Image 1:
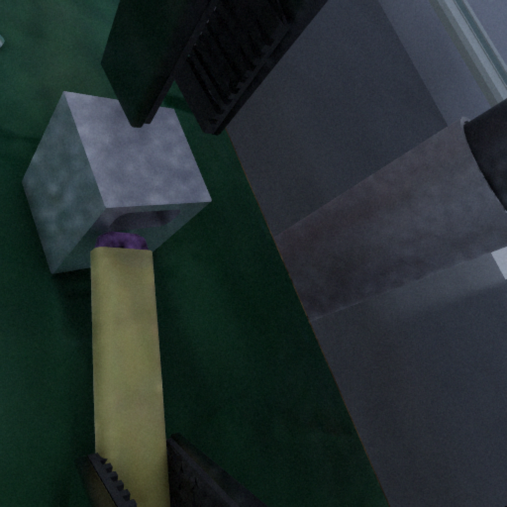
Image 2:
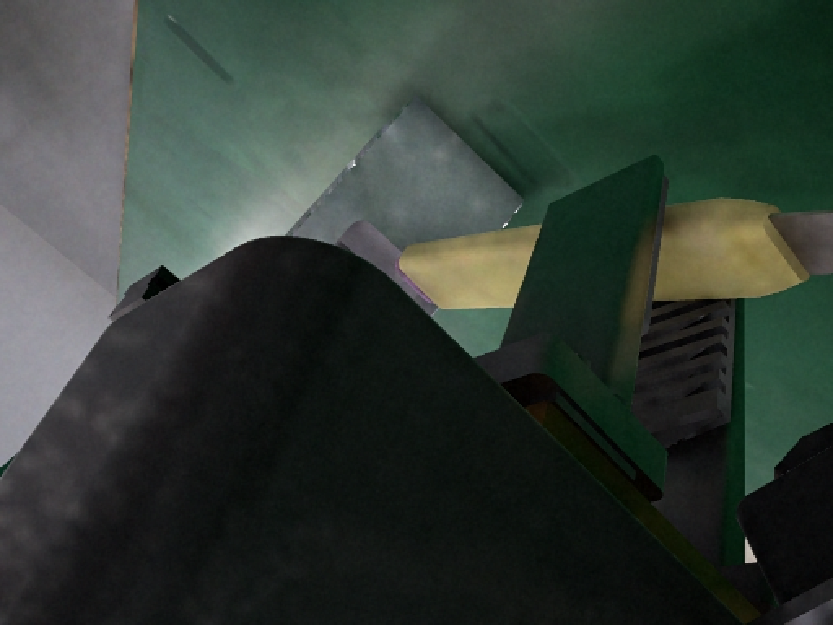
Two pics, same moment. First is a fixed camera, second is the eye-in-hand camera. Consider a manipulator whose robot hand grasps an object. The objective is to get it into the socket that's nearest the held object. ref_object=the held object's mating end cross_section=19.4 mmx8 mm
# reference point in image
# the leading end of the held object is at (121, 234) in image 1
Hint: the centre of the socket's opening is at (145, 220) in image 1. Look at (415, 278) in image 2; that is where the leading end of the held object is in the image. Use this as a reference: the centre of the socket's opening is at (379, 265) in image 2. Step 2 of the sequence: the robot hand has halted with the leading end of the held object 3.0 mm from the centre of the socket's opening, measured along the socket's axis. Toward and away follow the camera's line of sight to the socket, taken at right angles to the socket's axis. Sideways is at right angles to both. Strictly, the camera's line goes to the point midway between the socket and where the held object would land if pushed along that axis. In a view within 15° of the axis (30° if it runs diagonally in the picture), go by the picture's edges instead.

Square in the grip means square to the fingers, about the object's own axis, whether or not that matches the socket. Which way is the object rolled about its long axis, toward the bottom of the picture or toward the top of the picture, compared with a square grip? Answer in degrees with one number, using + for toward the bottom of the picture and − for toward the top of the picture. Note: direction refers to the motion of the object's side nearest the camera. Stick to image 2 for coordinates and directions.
-0.4

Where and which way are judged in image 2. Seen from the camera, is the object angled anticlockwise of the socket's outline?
Yes

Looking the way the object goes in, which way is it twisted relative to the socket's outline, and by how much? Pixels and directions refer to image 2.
Counterclockwise, 2.8°

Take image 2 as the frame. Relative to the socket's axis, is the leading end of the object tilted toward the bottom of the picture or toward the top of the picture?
Up

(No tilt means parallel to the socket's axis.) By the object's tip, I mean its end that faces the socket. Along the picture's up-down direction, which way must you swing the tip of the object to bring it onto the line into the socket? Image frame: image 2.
Downward

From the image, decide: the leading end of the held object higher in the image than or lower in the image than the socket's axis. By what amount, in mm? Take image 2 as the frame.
7 mm lower

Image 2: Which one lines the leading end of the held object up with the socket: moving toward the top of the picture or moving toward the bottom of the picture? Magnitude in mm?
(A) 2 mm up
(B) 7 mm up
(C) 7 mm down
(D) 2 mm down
B

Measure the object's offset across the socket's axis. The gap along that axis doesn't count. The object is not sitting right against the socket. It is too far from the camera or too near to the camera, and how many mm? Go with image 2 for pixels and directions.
Too far from the camera, by 7 mm.

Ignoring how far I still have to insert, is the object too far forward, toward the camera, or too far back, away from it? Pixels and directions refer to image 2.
It's too far back.

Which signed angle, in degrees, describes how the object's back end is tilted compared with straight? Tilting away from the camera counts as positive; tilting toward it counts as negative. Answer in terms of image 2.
+12.7°

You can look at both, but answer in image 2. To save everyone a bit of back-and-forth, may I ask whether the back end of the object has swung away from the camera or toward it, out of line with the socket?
Away

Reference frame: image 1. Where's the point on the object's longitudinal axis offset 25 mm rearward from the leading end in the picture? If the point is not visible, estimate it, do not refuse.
(125, 309)

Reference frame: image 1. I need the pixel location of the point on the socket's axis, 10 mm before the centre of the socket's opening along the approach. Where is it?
(155, 246)

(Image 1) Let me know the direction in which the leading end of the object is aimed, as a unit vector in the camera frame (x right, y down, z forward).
[-0.13, -0.96, 0.26]

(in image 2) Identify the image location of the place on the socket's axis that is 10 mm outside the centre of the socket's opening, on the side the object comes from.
(390, 260)

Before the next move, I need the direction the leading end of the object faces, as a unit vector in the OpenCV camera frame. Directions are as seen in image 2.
[-0.55, 0.02, 0.83]

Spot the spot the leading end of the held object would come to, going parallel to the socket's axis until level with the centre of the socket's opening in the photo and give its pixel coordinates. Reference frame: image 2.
(411, 279)

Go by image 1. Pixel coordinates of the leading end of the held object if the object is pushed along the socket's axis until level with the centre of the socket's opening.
(118, 226)
